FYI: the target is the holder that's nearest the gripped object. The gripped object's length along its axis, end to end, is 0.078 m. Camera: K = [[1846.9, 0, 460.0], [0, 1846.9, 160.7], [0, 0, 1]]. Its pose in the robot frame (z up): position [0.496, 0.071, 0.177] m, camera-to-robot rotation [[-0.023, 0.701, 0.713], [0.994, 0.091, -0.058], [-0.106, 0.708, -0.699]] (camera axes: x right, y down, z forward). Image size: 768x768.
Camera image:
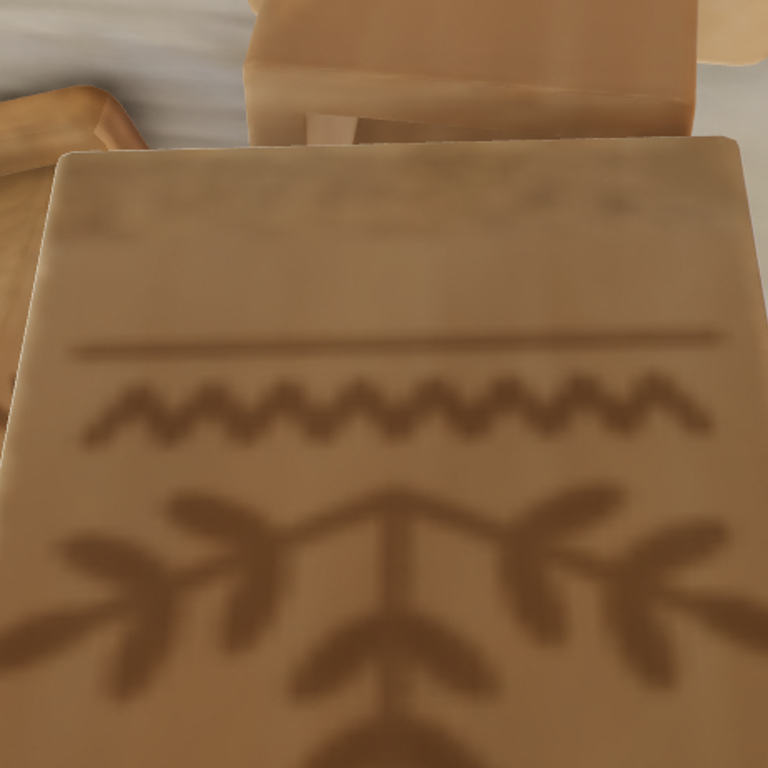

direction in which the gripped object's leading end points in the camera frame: [-0.01, -0.72, 0.69]
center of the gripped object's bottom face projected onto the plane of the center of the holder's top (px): [433, 232]
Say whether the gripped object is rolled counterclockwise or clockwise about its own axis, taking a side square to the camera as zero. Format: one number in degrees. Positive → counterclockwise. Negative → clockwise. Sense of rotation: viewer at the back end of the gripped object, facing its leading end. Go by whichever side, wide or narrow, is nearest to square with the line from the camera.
3
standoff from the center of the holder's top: 0.011 m
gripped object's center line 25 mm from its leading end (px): [412, 679]
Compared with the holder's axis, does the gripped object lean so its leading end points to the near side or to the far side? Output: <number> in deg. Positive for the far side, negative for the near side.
0
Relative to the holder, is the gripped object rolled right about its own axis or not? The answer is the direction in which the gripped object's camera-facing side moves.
no
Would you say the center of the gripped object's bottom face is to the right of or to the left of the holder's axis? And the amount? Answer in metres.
left, 0.002 m
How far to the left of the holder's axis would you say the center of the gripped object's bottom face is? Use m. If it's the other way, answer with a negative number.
0.002
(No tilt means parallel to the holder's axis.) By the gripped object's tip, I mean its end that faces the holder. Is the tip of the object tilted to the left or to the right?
The tip is tilted to the left.
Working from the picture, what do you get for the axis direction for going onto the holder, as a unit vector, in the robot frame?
[0.00, 0.00, -1.00]
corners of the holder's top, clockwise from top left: [236, 61], [701, 102], [655, 386], [261, 347]
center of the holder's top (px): [461, 235]
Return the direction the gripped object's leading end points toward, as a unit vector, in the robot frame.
[-0.01, -0.12, -0.99]
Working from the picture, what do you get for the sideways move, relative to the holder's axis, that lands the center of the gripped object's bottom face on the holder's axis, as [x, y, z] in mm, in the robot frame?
[0.1, 2.1, 0.0]
